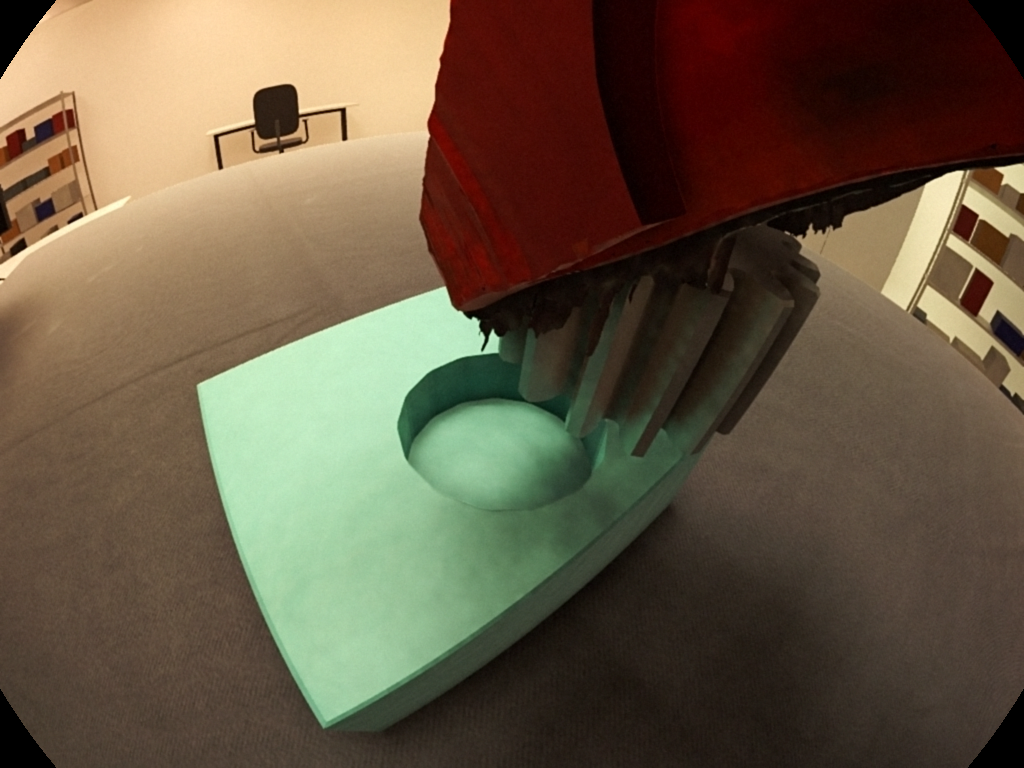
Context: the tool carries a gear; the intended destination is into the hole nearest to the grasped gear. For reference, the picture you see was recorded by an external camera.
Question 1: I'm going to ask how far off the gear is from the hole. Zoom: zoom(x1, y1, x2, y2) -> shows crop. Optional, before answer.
zoom(290, 130, 870, 710)
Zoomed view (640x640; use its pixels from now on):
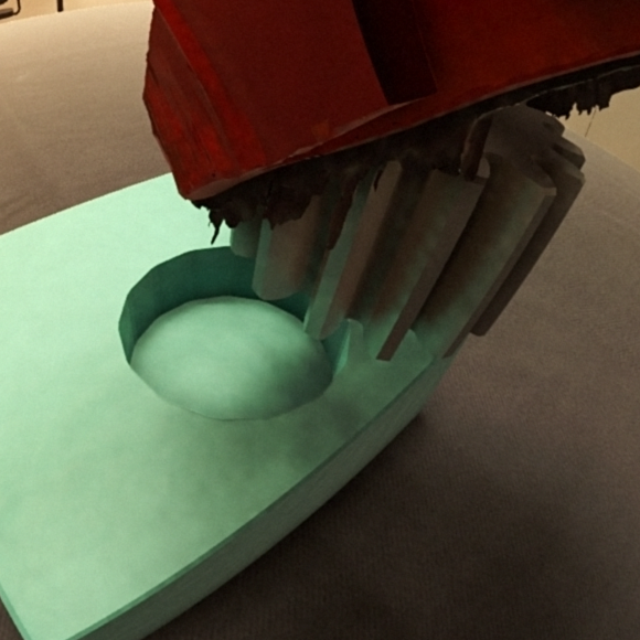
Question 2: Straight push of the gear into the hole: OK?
No. Tilt the gear's top 2° left and 4° farther from the camera, pivoting on its leading end. Move the gear 19.5 mm left and 0.9 mm farther from the camera. Then slide it straight in.
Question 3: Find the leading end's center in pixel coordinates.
(372,243)
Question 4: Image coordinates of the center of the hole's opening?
(235,318)
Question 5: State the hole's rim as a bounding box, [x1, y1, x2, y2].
[118, 246, 349, 418]
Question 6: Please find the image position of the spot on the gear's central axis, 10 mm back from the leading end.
(392,188)
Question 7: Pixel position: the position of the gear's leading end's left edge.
(232,211)
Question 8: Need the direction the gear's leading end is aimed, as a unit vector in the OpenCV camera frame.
[-0.10, 0.69, 0.72]
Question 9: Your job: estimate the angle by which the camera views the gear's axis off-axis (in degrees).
53°
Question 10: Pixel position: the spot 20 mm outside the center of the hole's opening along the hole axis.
(243,229)
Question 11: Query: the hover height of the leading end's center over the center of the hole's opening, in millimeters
22.8 mm
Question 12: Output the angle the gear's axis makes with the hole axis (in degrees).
4°
